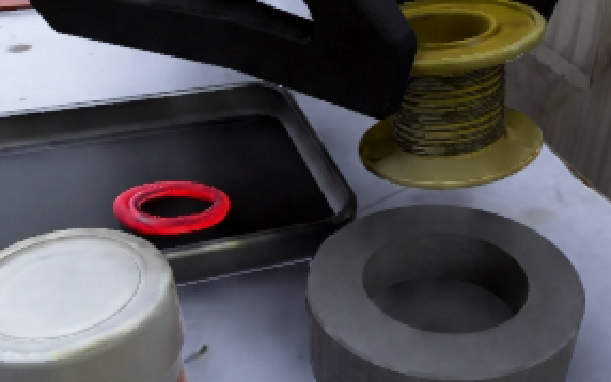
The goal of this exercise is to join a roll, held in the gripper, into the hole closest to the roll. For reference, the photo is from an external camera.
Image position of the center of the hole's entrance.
[445, 278]

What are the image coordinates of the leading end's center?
[449, 146]

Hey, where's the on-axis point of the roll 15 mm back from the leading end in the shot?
[445, 59]

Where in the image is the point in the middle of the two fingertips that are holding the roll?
[480, 49]

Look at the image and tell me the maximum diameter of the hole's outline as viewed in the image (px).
167

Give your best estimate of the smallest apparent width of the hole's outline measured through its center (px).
101

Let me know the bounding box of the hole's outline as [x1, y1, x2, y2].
[361, 231, 528, 333]

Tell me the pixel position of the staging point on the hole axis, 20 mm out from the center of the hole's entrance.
[454, 189]

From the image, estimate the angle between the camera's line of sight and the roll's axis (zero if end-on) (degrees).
64

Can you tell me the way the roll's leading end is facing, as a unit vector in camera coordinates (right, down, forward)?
[0.10, 0.76, 0.64]

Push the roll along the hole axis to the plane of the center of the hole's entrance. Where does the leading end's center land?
[437, 270]

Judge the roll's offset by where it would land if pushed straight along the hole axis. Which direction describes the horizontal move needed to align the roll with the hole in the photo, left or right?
Right

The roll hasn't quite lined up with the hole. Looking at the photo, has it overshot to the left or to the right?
It has overshot to the left.

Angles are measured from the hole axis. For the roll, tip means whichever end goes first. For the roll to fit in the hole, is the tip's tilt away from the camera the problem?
No

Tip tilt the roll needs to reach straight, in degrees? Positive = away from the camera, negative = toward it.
+2°

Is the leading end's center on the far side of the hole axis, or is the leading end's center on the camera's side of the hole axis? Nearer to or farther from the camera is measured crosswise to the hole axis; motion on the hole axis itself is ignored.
Far side

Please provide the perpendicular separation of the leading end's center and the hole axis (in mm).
3
